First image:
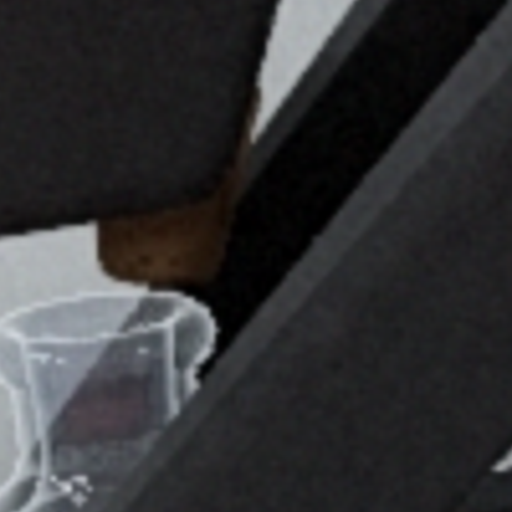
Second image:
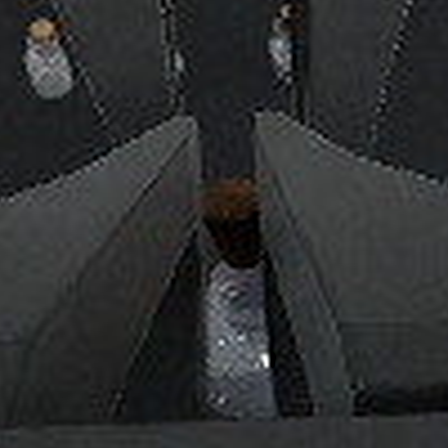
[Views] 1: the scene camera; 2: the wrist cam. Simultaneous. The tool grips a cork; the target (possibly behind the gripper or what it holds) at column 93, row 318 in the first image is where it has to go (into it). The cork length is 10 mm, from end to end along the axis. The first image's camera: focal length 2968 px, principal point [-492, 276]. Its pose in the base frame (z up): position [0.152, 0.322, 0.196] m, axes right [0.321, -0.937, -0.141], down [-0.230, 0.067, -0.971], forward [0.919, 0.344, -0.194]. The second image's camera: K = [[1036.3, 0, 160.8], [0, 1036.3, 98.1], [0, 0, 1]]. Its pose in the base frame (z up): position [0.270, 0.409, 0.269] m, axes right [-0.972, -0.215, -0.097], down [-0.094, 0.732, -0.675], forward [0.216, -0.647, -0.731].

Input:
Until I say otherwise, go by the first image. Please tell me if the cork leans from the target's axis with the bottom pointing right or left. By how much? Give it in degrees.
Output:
9 deg left
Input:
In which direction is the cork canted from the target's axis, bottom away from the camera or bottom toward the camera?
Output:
toward
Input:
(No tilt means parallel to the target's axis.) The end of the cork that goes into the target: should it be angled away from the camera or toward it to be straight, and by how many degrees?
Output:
Away from the camera, 11°
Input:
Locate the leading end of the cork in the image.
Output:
[157, 285]
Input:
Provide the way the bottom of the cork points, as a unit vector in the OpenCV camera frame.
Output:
[-0.05, 1.00, 0.03]
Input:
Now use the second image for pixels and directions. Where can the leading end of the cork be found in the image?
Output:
[247, 257]
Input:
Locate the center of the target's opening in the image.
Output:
[253, 283]
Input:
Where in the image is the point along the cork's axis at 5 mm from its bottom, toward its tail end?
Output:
[237, 228]
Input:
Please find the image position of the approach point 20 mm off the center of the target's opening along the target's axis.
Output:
[247, 178]
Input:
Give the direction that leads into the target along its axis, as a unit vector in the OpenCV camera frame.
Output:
[0.10, 0.68, 0.73]
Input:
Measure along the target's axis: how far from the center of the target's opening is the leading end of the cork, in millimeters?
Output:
1.1 mm
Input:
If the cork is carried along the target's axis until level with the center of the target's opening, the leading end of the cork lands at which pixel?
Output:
[247, 262]
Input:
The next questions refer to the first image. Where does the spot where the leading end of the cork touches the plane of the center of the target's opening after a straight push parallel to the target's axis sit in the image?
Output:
[159, 308]
